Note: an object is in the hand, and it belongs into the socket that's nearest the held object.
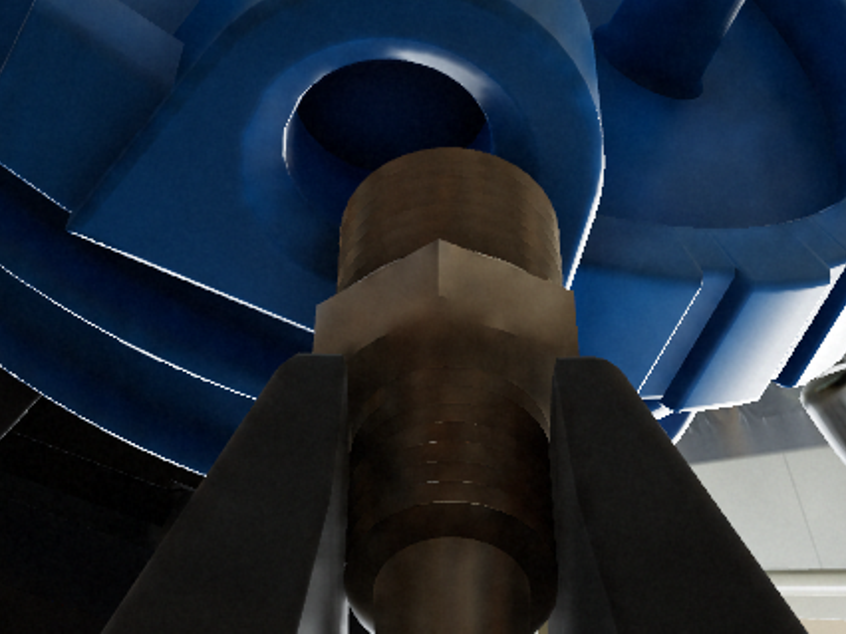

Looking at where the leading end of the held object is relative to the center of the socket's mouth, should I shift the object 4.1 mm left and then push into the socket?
Not yet. Swing the object's rear end 3.9° towards the camera, pivoting on its leading end. Then make that move, and push it straight in.
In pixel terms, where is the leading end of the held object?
(449, 230)
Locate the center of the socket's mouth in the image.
(387, 167)
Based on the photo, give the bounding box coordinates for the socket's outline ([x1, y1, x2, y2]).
[254, 50, 520, 279]
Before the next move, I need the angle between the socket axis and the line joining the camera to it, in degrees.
31.8°
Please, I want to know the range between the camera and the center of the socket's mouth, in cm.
14.0 cm
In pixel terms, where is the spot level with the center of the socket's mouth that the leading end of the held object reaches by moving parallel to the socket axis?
(450, 168)
